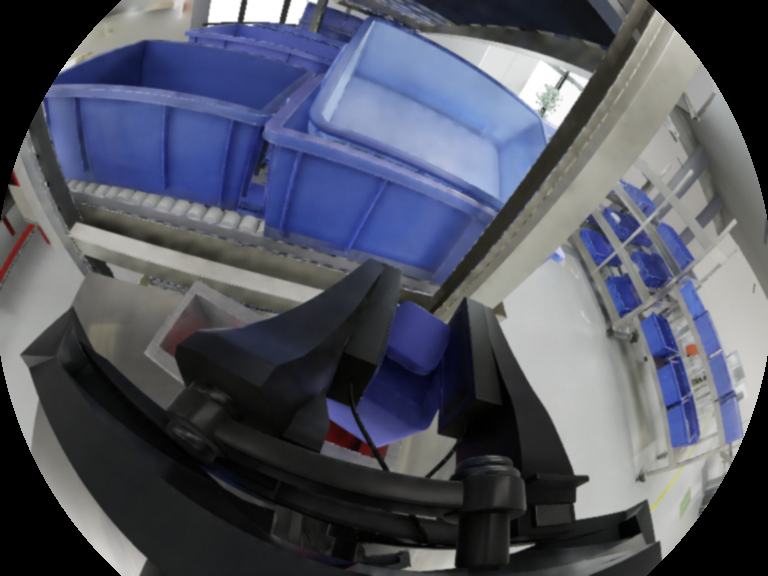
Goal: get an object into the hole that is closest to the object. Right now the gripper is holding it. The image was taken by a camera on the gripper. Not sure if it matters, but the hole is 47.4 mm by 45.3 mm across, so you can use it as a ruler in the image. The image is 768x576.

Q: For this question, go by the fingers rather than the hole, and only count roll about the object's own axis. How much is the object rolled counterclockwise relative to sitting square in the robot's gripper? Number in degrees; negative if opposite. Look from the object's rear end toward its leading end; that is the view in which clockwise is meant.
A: -14
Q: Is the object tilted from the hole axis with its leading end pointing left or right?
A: right
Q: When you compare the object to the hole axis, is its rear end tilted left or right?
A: left
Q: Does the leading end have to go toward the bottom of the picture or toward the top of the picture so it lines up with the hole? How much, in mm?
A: down, 8 mm
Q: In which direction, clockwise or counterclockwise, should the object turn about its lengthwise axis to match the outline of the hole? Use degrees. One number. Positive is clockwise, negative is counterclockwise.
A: -14
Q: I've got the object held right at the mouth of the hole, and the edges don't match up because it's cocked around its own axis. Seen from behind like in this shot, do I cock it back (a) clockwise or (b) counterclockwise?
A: b
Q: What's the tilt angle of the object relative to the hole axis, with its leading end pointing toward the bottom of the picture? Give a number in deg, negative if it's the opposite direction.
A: 4
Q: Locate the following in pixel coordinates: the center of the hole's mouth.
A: (358, 414)
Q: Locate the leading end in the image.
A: (364, 401)
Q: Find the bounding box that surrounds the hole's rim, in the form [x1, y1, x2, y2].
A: [307, 366, 403, 460]
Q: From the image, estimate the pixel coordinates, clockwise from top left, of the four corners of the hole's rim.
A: (335, 366), (403, 394), (383, 460), (307, 433)
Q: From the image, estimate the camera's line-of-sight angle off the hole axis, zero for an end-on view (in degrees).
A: 15°
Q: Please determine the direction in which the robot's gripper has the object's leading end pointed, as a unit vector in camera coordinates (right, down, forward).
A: [-0.26, 0.61, 0.75]
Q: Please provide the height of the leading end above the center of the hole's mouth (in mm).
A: 4 mm
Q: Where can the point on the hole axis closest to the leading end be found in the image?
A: (359, 413)
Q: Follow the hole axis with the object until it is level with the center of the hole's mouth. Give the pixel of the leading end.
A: (363, 402)
